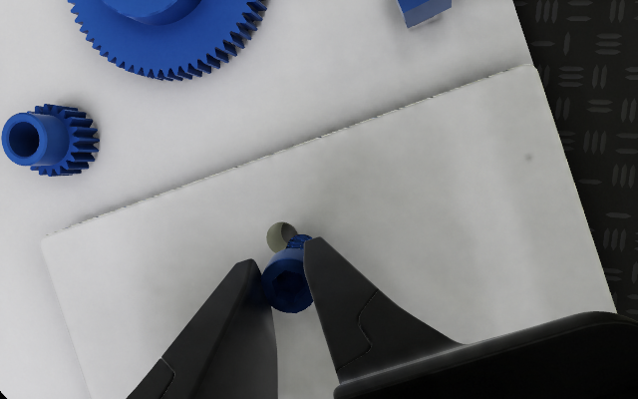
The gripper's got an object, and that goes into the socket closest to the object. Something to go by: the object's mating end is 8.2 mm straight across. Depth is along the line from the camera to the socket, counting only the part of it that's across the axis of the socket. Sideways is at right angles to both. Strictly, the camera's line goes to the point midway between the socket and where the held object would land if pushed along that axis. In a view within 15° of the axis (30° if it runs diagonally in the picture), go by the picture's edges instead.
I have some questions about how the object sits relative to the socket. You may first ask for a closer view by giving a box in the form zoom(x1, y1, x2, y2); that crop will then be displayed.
zoom(230, 180, 370, 320)
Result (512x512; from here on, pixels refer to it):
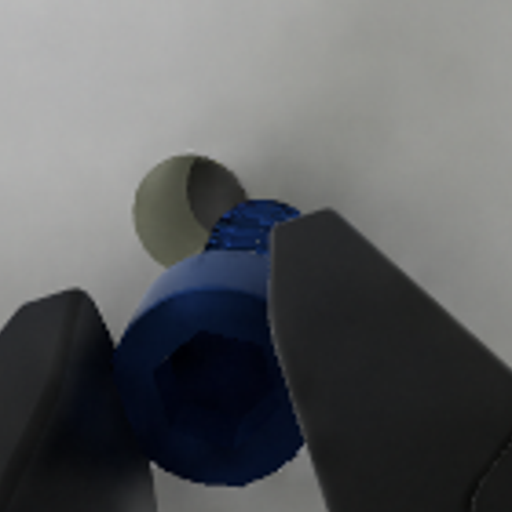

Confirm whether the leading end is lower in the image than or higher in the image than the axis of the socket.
lower

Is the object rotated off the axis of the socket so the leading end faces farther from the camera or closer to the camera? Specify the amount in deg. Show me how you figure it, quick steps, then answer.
Leading end at [264, 250]
20 mm back along its center line: [232, 344]
If it were straight, that would be at [185, 302]
The difference has a component of 17.3 px closer to the camera
At about 14.86 px/mm, that's 17.3 / 14.86 = 1.2 mm
Its rear end leans asin(1.2 / 20) = 3° that way, so its leading end points farther from the camera
Final answer: 3° farther

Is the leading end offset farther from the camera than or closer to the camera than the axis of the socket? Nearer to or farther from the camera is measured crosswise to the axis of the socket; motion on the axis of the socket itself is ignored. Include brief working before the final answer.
Leading end at [264, 250], socket at [191, 214]
Gap along the axis ≈ 2.1 mm
Pushed straight in, it lands at [271, 246]
Its miss has a component of 54.2 px closer to the camera
Scale that way ≈ 12.77 px/mm
Offset = 54.2 / 12.77 = 4.2 mm
Final answer: closer
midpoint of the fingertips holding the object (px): [193, 329]
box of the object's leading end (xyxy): [209, 197, 320, 304]
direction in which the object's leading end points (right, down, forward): [0.07, -0.21, 0.97]
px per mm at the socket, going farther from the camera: 12.7
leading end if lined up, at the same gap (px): [182, 219]
